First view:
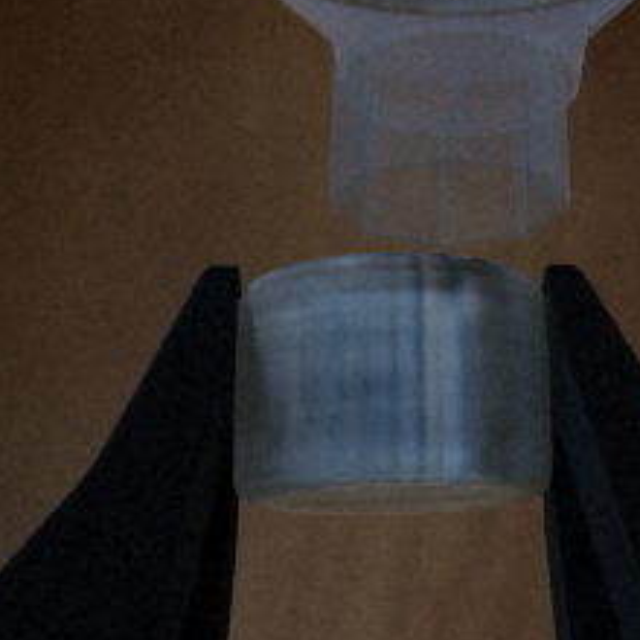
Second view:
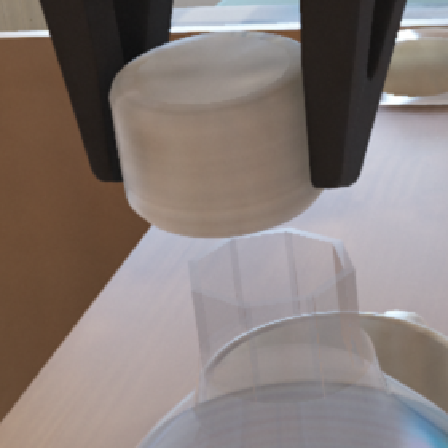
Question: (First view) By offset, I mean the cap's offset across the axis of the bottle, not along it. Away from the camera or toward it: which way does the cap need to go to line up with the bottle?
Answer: away

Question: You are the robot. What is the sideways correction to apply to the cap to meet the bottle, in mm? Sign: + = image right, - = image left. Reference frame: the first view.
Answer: +5.7 mm

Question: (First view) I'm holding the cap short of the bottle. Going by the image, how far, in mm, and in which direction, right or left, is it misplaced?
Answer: 5.7 mm, left

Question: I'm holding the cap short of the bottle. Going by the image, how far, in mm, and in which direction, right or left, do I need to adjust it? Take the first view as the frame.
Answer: 5.7 mm, right

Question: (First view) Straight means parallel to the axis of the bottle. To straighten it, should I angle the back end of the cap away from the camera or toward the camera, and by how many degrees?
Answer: Toward the camera, 7 degrees

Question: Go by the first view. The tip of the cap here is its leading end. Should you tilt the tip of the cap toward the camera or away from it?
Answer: away
